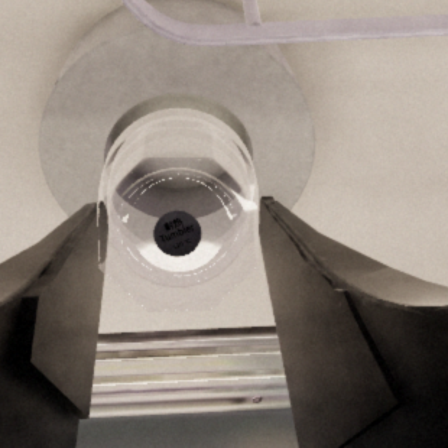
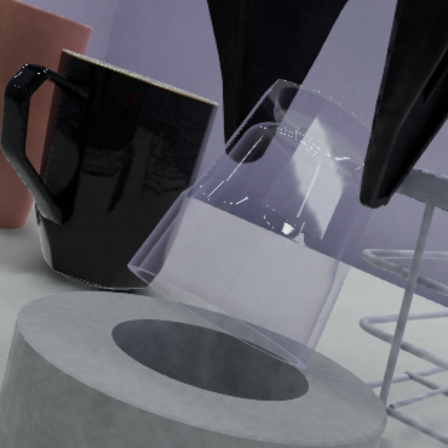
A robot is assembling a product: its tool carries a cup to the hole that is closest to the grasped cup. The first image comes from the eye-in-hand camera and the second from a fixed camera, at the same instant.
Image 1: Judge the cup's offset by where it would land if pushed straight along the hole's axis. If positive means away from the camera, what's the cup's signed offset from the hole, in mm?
+3 mm

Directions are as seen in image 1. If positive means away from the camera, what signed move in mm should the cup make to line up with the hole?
-3 mm

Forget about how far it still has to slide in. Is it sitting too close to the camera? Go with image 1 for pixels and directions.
No

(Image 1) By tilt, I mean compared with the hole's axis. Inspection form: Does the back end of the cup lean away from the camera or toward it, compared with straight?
The back end leans 23° toward the camera.
